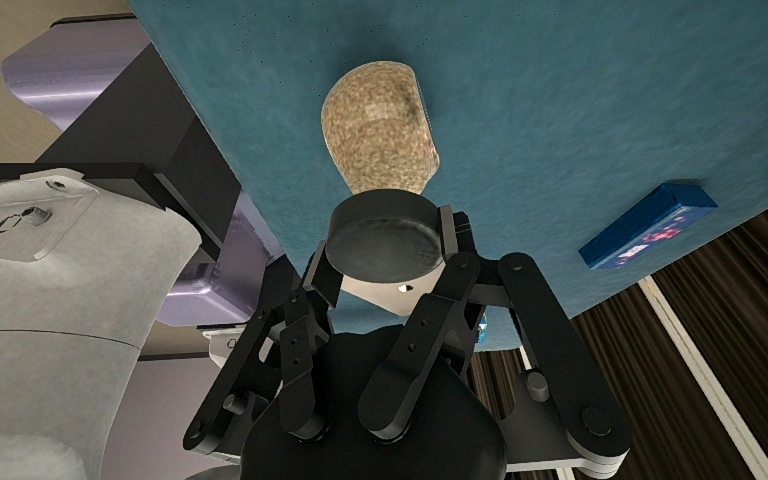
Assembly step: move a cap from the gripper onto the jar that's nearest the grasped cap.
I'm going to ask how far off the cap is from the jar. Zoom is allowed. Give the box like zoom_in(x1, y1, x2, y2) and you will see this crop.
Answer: zoom_in(300, 110, 490, 300)
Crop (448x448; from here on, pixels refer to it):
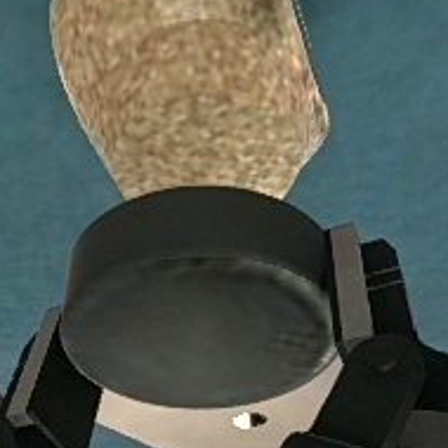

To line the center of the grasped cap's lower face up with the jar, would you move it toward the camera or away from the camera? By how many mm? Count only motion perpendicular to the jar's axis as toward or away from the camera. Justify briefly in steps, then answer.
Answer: Leading end at (202, 282), jar at (206, 168)
Gap along the axis ≈ 43.3 mm
Pushed straight on, it lands at (195, 157)
Its miss has a component of 11.9 px toward the camera
Scale that way ≈ 2.56 px/mm
Offset = 11.9 / 2.56 = 4.6 mm
Answer: away, 4.6 mm

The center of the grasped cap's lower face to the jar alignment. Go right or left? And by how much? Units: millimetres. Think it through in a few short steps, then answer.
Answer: Leading end at (202, 282), jar at (206, 168)
Gap along the axis ≈ 43.3 mm
Pushed straight on, it lands at (195, 157)
Its miss has a component of 10.3 px left
Scale that way ≈ 3.49 px/mm
Offset = 10.3 / 3.49 = 3.0 mm
Answer: right, 3.0 mm

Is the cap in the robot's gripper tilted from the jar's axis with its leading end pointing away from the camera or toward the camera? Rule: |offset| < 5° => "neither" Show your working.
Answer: If it were straight, the cap would be seen about 55° from end-on
It's seen about 52° from end-on
Its back end leans 55 - 52 = 3° toward the camera, so its leading end points away from the camera
Answer: neither
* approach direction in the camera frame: [-0.04, -0.83, 0.55]
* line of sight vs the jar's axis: 45°
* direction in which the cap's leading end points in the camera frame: [-0.01, -0.81, 0.58]
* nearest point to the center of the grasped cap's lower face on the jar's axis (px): (215, 291)
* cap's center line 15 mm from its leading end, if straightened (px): (205, 334)
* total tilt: 3°
